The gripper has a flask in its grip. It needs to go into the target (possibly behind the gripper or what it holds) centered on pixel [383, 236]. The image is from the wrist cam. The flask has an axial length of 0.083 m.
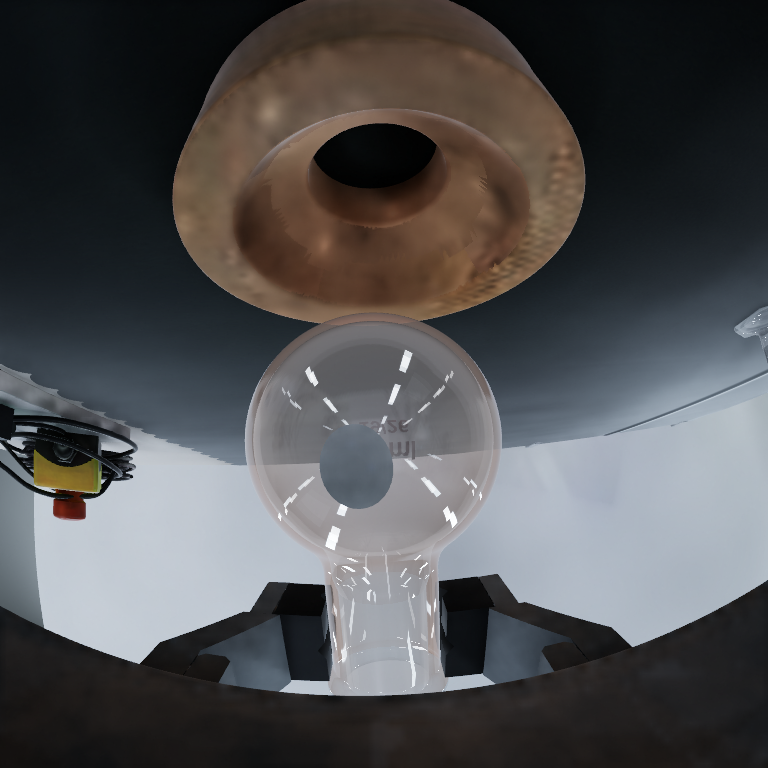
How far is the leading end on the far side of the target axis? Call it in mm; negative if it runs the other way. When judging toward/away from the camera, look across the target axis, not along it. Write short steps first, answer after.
Leading end at [367, 318], target at [383, 236]
Gap along the axis ≈ 10.2 mm
Pushed straight in, it lands at [364, 278]
Its miss has a component of 39.9 px farther from the camera
Scale that way ≈ 2.84 px/mm
Offset = 39.9 / 2.84 = 14.0 mm
=> 14.0
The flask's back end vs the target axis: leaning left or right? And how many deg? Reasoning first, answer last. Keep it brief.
Leading end at [367, 318]
50 mm back along its center line: [380, 558]
If it were straight, that would be at [385, 569]
The difference has a component of 6.0 px left
At about 5.15 px/mm, that's 6.0 / 5.15 = 1.2 mm
Its back end leans asin(1.2 / 50) = 1° that way, so its leading end points right
=> Left, 1°
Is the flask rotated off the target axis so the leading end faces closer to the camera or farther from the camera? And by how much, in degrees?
Closer, 10°
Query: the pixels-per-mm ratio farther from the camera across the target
3.3
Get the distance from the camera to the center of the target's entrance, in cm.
7.4 cm
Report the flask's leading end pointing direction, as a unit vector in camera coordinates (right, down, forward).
[-0.06, -0.99, 0.13]
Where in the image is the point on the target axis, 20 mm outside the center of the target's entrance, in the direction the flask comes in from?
[393, 330]
